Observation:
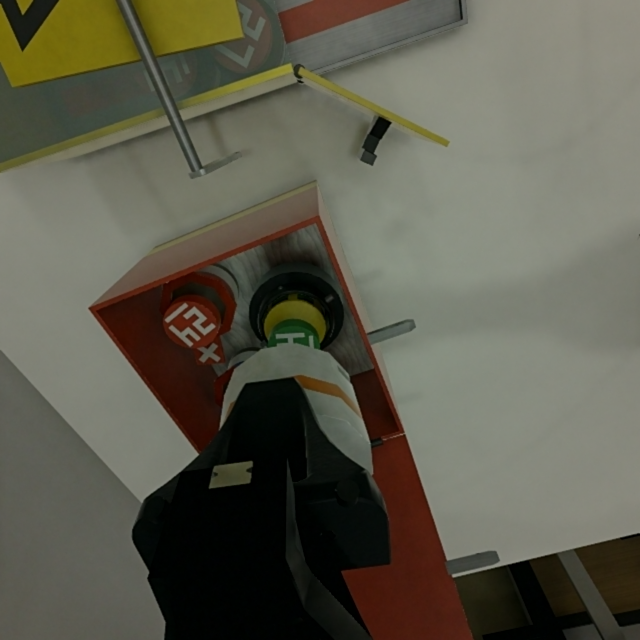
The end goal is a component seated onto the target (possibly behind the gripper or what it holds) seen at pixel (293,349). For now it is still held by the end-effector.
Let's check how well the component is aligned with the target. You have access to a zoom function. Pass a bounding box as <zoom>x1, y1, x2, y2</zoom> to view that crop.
<zoom>160, 230, 380, 450</zoom>
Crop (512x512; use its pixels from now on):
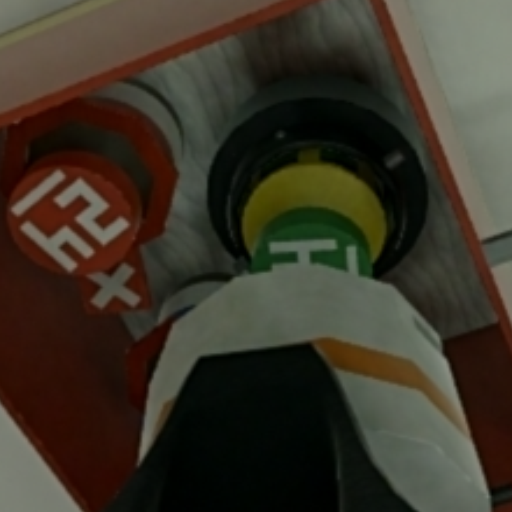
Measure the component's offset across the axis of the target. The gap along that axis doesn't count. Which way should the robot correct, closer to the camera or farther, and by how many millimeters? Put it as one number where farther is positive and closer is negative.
+4.1 mm
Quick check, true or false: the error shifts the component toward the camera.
True
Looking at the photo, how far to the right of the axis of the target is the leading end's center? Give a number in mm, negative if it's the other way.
-0.5
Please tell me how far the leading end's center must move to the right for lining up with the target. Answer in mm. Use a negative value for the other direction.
0.5
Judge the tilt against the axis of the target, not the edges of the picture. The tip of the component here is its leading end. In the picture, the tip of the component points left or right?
left
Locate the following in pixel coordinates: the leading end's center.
(301, 389)
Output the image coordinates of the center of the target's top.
(310, 277)
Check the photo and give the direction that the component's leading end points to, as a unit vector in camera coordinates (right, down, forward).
[-0.12, -0.46, 0.88]
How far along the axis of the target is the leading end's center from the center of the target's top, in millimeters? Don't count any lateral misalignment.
51.8 mm
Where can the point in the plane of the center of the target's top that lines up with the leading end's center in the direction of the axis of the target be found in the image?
(309, 264)
